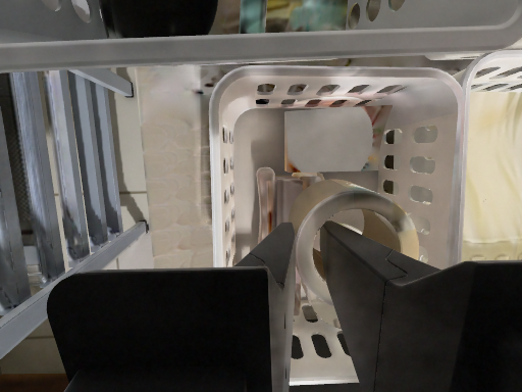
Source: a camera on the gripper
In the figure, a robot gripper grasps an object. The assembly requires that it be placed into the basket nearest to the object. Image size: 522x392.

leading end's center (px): (332, 223)
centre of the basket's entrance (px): (337, 237)
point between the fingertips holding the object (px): (303, 236)
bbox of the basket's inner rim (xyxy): [216, 74, 464, 382]
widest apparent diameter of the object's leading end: 90 px
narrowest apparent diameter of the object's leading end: 86 px
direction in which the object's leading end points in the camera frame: [0.03, -0.14, 0.99]
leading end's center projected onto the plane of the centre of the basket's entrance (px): (325, 217)
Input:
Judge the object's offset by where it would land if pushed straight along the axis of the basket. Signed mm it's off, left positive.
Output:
7 mm
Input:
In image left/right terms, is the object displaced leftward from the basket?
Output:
Yes
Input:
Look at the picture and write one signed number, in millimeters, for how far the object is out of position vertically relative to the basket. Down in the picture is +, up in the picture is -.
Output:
-10 mm
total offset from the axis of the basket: 12 mm
